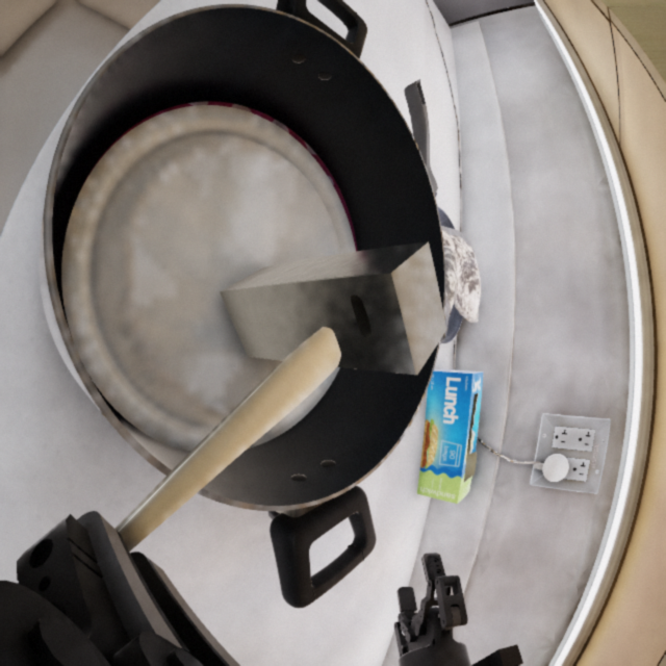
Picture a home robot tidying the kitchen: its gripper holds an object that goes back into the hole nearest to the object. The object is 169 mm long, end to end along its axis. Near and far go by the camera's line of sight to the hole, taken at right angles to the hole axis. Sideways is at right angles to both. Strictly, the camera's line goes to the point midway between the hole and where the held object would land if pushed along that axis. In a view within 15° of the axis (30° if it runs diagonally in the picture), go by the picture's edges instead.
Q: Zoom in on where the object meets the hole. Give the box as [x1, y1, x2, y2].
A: [160, 200, 400, 440]
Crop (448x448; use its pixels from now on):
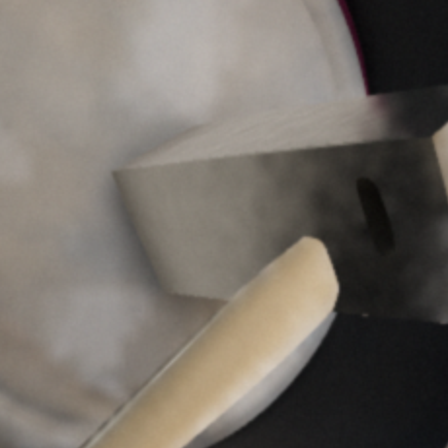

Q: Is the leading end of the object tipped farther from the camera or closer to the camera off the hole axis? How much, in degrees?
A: 0 deg

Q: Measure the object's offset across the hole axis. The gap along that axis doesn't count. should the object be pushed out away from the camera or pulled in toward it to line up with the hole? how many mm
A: pushed out away from the camera, 6 mm

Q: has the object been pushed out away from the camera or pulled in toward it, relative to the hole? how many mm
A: pulled in toward the camera, 6 mm

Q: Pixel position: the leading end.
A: (327, 266)

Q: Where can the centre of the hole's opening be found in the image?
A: (377, 218)

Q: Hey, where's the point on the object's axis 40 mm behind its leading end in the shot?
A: (163, 421)

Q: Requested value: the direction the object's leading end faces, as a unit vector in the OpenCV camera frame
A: [0.55, -0.50, 0.66]

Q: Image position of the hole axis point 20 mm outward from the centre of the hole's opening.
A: (320, 269)

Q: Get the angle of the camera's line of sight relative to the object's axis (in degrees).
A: 49 deg

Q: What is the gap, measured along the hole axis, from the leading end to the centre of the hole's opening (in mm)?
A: 23 mm

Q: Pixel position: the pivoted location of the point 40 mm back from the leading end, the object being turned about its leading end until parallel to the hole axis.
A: (160, 418)

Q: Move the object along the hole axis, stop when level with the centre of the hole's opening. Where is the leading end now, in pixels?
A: (394, 205)
